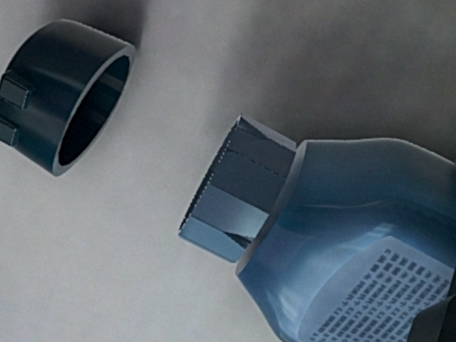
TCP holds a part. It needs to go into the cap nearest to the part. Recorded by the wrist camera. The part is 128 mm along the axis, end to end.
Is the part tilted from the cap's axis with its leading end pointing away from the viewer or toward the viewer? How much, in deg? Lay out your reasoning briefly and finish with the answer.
If it were straight, the part would be seen about 87° from end-on
It's seen about 92° from end-on
Its rear end leans 92 - 87 = 5° away from the viewer, so its leading end points toward the viewer
Answer: 5 degrees toward
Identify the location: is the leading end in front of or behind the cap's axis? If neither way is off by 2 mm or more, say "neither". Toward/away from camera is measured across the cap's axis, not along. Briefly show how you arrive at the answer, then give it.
Leading end at [208, 174], cap at [95, 110]
Gap along the axis ≈ 35.5 mm
Pushed straight in, it lands at [83, 104]
Its miss has a component of 13.2 px toward the viewer
Scale that way ≈ 0.99 px/mm
Offset = 13.2 / 0.99 = 13.3 mm
Answer: in front
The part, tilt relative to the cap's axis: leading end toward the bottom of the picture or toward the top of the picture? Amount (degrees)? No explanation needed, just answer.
1 degree down
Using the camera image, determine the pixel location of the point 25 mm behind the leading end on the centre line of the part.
[293, 219]
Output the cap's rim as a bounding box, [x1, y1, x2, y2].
[58, 55, 129, 165]
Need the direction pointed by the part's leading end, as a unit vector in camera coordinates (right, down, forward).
[-0.86, -0.48, -0.16]
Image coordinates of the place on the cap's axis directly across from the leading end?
[210, 174]
